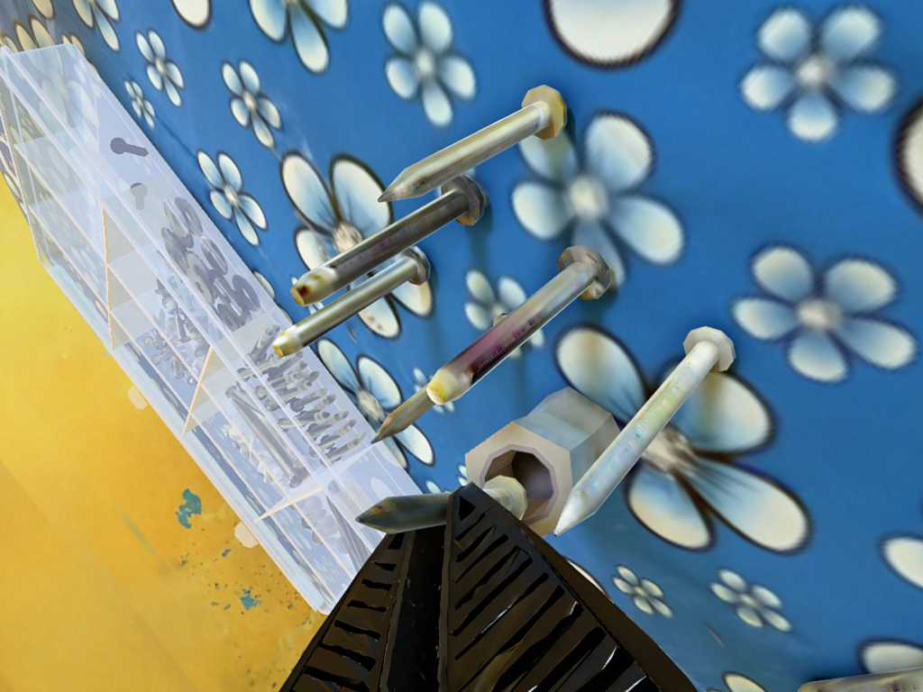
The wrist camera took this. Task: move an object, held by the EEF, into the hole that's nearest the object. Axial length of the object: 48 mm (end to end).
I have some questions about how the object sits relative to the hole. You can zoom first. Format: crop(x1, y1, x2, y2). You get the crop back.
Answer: crop(410, 420, 590, 600)
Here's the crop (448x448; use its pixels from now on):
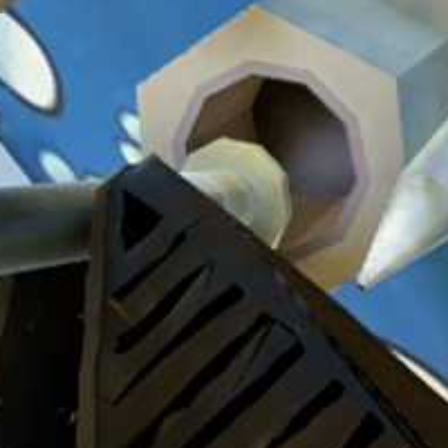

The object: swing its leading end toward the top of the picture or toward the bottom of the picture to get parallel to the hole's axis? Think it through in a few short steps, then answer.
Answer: Leading end at (242, 199)
30 mm back along its center line: (53, 223)
If it were straight, that would be at (92, 312)
The difference has a component of 82.0 px toward the top of the picture
At about 17.56 px/mm, that's 82.0 / 17.56 = 4.7 mm
Its back end leans asin(4.7 / 30) = 9° that way, so its leading end points toward the bottom of the picture
So: Up

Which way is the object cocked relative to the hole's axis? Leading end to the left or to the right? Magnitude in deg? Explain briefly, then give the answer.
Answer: Leading end at (242, 199)
30 mm back along its center line: (53, 223)
If it were straight, that would be at (92, 312)
The difference has a component of 42.3 px to the left
At about 16.15 px/mm, that's 42.3 / 16.15 = 2.6 mm
Its back end leans asin(2.6 / 30) = 5° that way, so its leading end points to the right
So: Right, 5°

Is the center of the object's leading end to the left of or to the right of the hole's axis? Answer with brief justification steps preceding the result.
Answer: Leading end at (242, 199), hole at (268, 161)
Gap along the axis ≈ 1.3 mm
Pushed straight in, it lands at (247, 195)
Its miss has a component of 21.3 px to the left
Scale that way ≈ 12.71 px/mm
Offset = 21.3 / 12.71 = 1.7 mm
So: Left

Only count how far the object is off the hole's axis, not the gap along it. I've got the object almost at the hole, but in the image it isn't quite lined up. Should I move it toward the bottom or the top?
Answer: top

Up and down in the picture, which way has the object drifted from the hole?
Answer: Down
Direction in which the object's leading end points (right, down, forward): [0.43, 0.18, 0.88]
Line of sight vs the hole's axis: 19°
